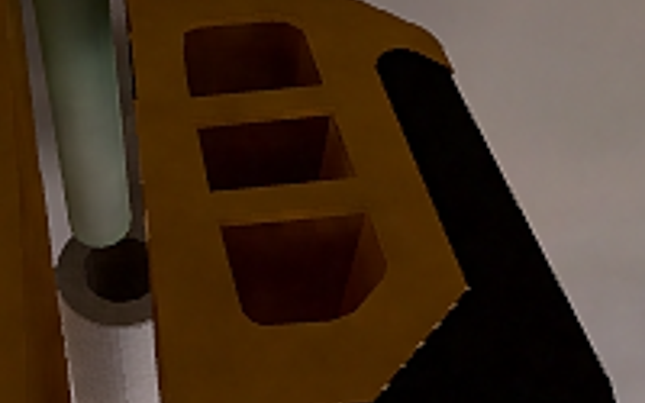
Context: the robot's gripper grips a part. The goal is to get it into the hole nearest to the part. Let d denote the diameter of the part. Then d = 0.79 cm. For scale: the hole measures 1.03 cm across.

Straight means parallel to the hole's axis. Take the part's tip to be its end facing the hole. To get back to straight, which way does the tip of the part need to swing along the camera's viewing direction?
Toward the camera

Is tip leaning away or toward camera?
away

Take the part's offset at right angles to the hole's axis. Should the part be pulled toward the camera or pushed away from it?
pulled

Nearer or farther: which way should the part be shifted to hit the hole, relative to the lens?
Nearer

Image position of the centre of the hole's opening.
(121, 268)

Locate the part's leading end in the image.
(99, 220)

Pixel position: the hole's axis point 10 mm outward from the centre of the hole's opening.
(116, 222)

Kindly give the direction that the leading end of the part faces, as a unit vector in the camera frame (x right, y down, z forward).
[0.09, 0.67, 0.74]

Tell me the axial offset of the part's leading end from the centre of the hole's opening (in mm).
8.7

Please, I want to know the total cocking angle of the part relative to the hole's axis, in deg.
5.9
